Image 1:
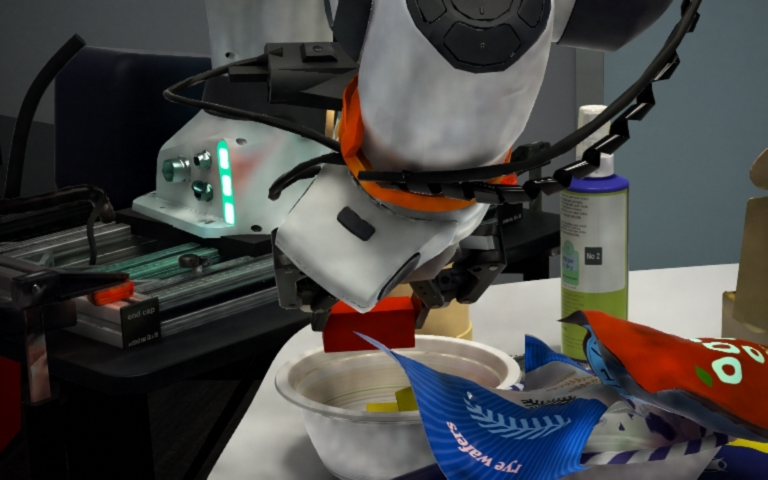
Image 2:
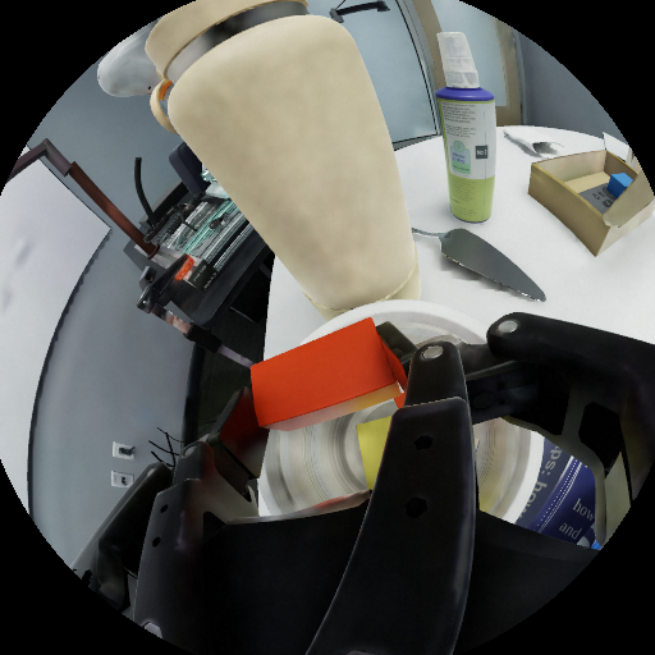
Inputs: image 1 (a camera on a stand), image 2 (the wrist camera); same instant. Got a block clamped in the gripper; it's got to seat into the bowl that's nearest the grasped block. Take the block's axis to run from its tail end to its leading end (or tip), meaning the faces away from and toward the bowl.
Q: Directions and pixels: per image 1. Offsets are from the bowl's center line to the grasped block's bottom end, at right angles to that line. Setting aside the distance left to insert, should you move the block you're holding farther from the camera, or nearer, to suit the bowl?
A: Nearer
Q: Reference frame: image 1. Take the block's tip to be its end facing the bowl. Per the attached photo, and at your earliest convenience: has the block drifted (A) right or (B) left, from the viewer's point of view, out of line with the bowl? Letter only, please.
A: B
